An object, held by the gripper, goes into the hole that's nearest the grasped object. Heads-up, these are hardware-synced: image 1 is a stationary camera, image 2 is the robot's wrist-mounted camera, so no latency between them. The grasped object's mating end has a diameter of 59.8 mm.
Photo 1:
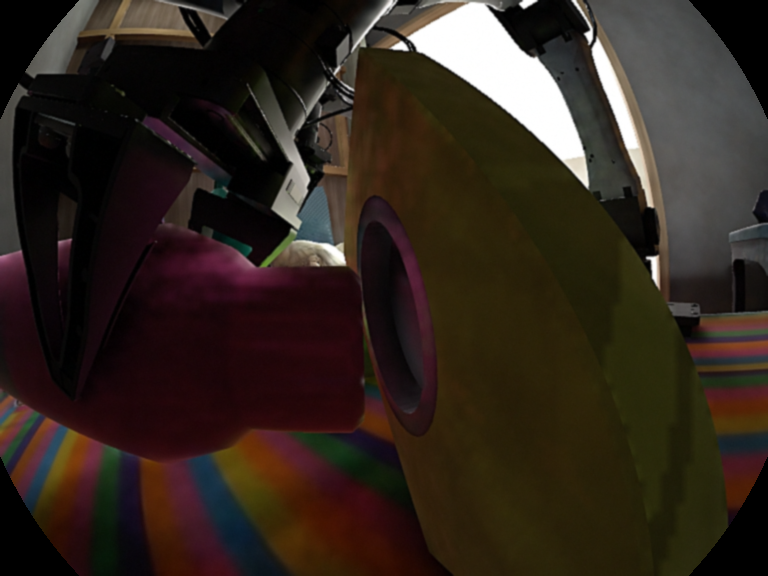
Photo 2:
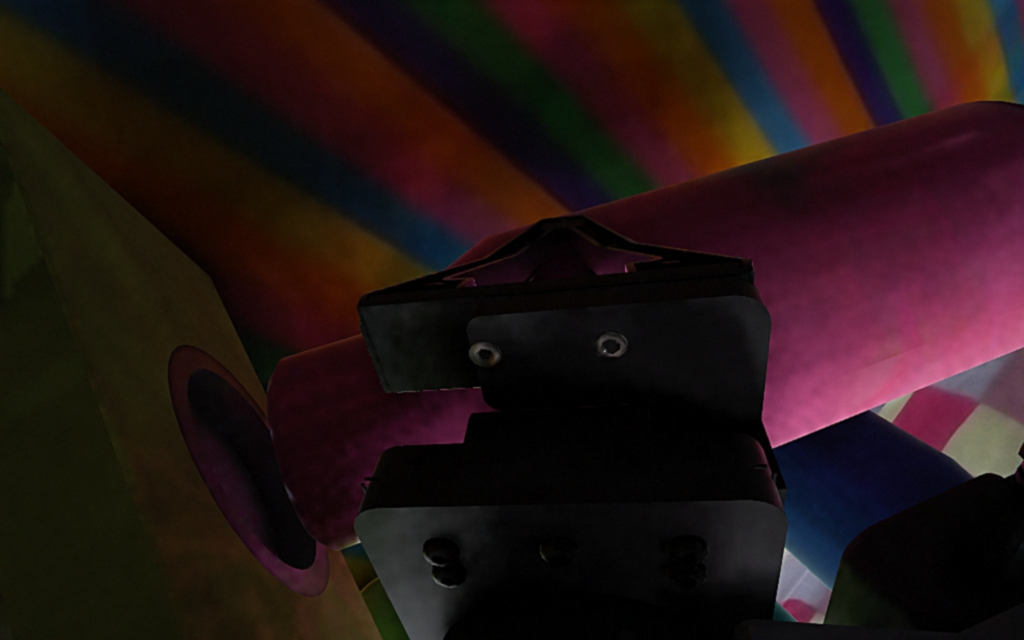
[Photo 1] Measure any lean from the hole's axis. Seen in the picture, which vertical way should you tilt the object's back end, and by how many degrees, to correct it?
Down, 10°
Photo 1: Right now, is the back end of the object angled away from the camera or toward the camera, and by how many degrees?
Away from the camera, 7 degrees
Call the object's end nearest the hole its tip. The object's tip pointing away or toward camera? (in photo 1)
toward
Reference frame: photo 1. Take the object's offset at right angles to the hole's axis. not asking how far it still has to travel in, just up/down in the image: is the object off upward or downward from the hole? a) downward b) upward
a
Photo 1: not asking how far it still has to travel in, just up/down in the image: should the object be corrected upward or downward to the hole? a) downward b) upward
b
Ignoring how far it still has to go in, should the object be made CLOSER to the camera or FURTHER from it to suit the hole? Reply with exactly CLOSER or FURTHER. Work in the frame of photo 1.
CLOSER
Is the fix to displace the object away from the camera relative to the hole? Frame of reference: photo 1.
No
